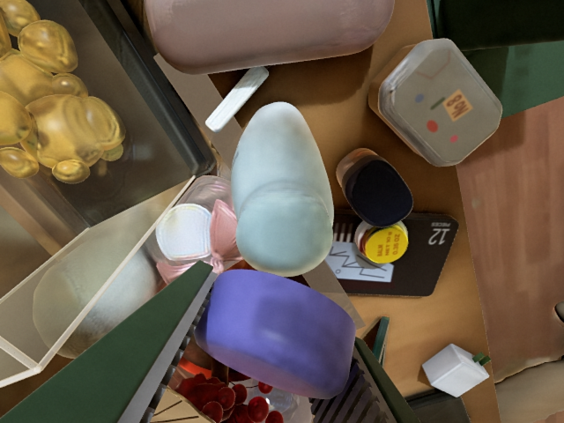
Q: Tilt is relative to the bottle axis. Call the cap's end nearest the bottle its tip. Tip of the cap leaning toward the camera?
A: Yes
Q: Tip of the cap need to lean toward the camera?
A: No
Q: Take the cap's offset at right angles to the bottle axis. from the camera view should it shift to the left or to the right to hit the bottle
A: to the right
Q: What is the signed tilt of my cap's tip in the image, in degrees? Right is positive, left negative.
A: 20°
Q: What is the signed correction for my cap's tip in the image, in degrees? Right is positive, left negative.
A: -20°
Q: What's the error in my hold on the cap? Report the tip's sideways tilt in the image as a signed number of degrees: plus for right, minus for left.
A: 20°
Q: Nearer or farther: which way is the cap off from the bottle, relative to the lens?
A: Farther
